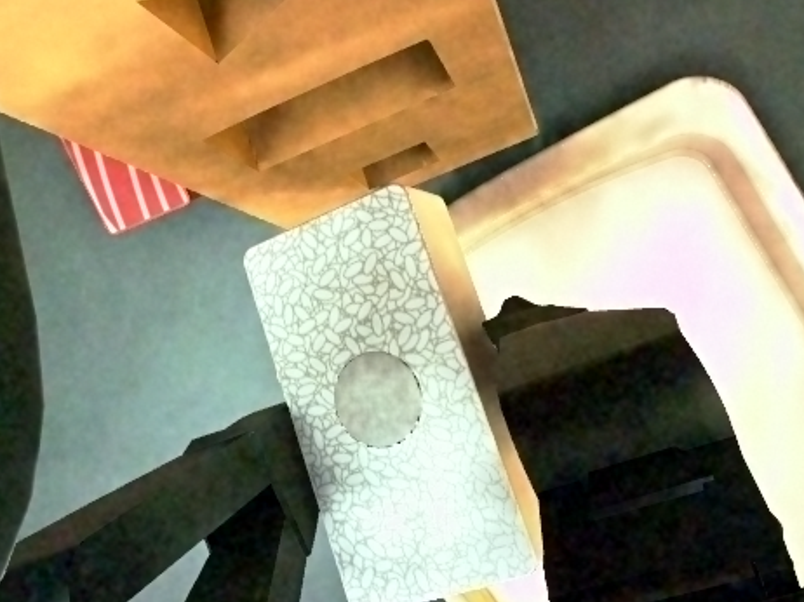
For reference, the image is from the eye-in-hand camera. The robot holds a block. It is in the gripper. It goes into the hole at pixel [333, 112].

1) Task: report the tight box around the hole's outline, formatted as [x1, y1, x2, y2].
[199, 37, 455, 171]

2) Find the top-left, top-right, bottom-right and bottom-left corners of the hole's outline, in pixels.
(199,139), (427,37), (455,86), (259,171)

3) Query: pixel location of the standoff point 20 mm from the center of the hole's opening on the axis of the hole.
(369,214)

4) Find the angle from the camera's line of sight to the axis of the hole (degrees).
69°

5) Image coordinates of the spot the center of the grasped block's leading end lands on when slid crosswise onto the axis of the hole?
(360,189)

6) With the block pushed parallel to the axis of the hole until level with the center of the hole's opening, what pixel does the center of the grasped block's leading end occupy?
(316,149)

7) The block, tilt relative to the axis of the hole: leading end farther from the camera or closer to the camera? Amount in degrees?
closer, 1°

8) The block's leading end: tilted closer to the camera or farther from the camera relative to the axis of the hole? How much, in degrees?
closer, 1°

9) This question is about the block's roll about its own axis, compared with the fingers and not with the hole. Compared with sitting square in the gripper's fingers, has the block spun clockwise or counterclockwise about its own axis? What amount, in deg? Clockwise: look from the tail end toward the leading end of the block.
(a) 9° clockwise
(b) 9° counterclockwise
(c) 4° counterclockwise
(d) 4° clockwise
b

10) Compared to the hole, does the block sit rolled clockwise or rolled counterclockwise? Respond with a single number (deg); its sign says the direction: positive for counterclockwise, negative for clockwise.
10

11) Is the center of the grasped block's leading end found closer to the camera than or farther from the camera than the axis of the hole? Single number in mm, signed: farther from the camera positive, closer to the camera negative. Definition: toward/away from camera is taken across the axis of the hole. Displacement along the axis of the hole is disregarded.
15.7

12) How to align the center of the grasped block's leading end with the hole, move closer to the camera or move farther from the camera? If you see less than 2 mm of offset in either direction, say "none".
closer
